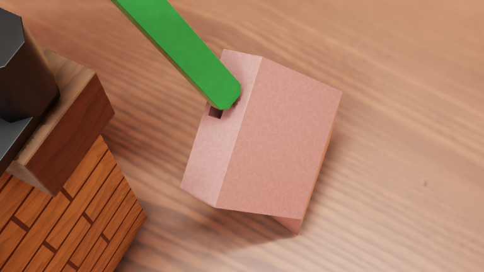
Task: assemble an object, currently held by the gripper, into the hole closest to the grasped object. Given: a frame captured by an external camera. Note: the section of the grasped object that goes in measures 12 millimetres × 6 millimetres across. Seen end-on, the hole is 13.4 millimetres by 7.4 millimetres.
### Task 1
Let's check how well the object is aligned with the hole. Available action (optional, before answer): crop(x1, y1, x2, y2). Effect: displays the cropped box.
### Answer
crop(100, 0, 260, 160)
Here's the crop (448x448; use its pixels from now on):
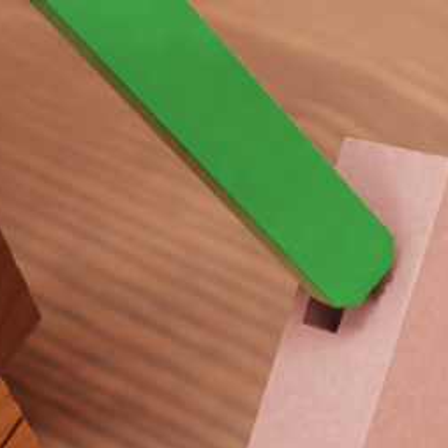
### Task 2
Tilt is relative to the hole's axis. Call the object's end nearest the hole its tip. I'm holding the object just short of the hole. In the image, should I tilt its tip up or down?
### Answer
Up
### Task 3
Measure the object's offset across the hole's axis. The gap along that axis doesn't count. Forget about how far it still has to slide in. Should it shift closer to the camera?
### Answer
No
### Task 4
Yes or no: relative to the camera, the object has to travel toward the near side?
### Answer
No
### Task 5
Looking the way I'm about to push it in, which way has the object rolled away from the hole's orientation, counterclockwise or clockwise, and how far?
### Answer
Clockwise, 5°.
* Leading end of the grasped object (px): [365, 279]
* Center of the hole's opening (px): [333, 281]
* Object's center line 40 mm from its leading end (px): [166, 62]
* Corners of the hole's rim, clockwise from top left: [331, 228], [366, 238], [336, 334], [301, 323]
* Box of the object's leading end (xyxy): [328, 246, 401, 314]
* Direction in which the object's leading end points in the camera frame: [0.56, 0.58, 0.59]
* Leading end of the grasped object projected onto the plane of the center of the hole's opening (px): [378, 284]
